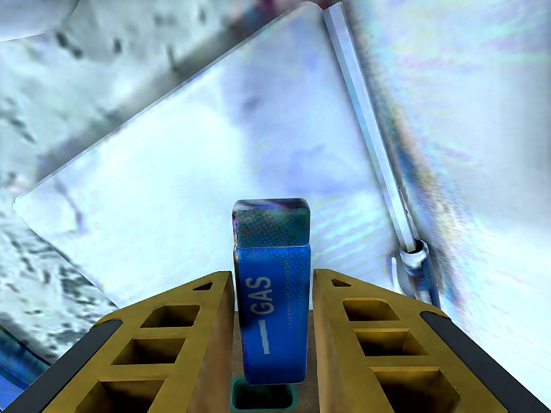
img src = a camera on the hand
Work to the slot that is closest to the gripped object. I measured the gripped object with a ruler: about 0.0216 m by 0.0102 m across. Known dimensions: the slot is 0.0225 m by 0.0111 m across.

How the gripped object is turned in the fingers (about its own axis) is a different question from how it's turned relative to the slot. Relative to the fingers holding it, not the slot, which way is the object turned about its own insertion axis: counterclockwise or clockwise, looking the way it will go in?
Counterclockwise
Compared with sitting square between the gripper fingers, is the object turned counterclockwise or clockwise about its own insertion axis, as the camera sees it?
Counterclockwise
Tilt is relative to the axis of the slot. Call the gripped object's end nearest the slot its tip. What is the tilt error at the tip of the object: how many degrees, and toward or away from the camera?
6° toward the camera
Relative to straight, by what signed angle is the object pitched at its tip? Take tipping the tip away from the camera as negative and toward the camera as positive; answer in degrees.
+6°
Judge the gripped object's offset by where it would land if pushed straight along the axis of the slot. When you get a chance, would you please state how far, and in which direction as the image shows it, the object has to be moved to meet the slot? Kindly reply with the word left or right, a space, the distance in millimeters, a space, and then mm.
left 4.7 mm
